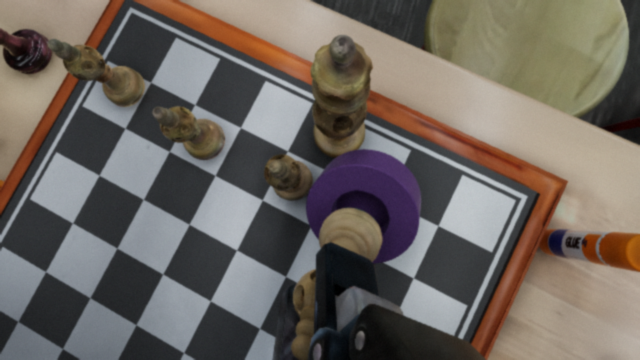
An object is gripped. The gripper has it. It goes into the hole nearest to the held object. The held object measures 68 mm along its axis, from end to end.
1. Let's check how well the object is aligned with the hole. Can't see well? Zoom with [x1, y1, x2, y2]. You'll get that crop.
[250, 110, 500, 360]
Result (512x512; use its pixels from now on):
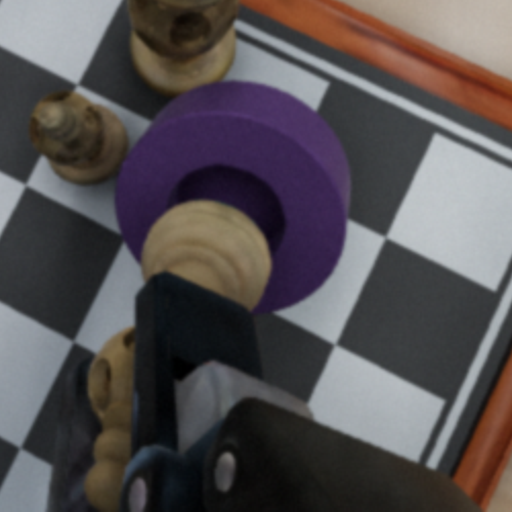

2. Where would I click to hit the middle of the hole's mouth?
(224, 220)

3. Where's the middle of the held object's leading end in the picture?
(209, 252)

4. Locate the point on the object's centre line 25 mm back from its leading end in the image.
(179, 321)

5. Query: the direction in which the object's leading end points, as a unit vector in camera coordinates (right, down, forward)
[0.31, -0.42, 0.85]

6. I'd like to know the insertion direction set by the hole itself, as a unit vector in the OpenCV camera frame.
[0.30, -0.42, 0.86]

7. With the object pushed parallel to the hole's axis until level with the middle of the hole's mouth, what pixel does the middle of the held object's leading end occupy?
(226, 209)

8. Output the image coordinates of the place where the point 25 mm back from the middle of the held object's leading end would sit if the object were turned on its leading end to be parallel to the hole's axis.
(181, 321)

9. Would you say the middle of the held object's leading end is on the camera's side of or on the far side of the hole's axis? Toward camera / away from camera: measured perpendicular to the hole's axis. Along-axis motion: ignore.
camera's side

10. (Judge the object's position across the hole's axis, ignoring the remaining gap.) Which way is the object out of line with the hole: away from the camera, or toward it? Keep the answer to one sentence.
It is out of line toward the camera.

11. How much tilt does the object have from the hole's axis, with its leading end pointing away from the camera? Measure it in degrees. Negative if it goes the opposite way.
-0.3

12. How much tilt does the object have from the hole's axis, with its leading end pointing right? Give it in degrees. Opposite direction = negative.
0.8
